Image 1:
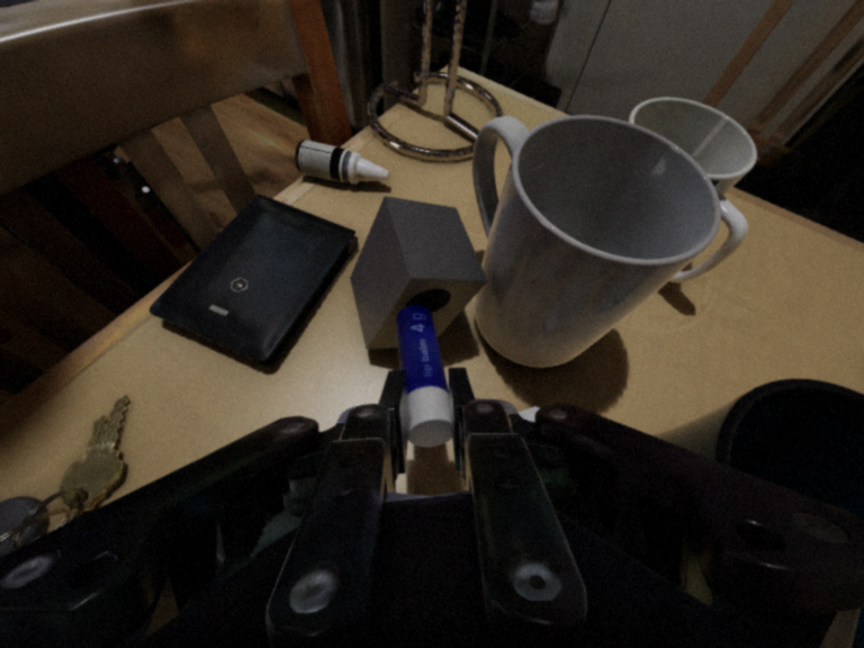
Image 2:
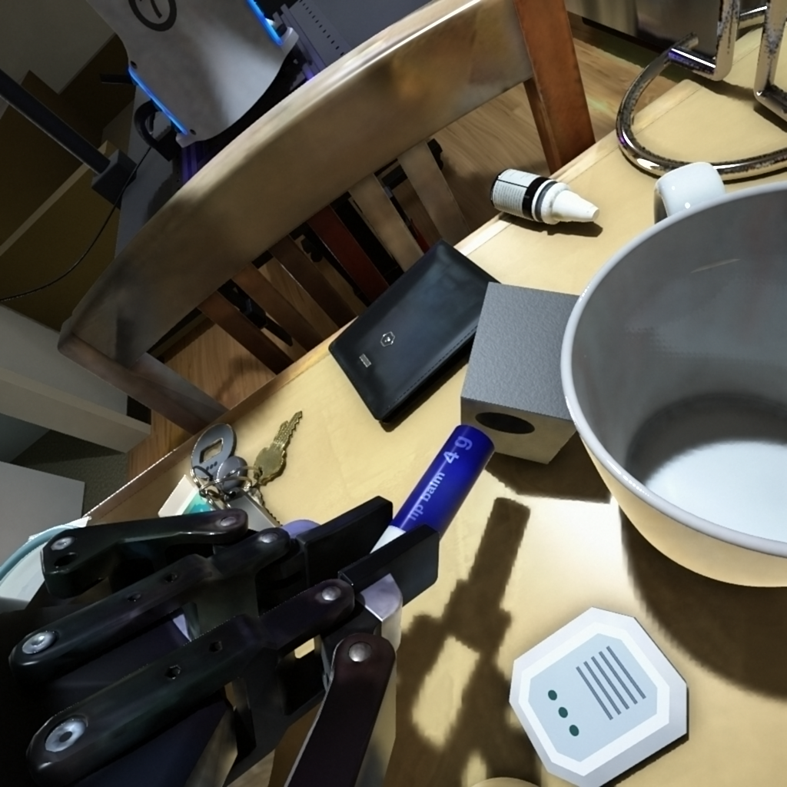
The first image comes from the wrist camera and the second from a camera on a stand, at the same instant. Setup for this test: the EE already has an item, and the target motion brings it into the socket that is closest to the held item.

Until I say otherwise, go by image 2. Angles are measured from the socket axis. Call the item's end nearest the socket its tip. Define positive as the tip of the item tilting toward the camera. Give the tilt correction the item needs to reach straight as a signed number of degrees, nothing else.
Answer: 17
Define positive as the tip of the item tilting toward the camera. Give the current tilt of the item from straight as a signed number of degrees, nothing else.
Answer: -17
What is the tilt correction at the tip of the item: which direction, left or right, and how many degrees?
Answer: Left, 16°
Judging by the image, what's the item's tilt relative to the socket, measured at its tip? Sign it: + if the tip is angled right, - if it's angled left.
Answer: 16°
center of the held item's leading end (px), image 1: [414, 319]
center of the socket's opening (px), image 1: [428, 302]
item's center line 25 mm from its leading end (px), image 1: [419, 354]
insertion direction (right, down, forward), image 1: [-0.28, -0.85, 0.44]
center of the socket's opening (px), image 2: [504, 423]
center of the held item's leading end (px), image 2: [474, 439]
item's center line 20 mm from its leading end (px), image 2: [451, 475]
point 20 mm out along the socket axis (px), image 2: [494, 469]
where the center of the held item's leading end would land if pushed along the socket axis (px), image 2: [479, 419]
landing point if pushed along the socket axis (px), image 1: [409, 304]
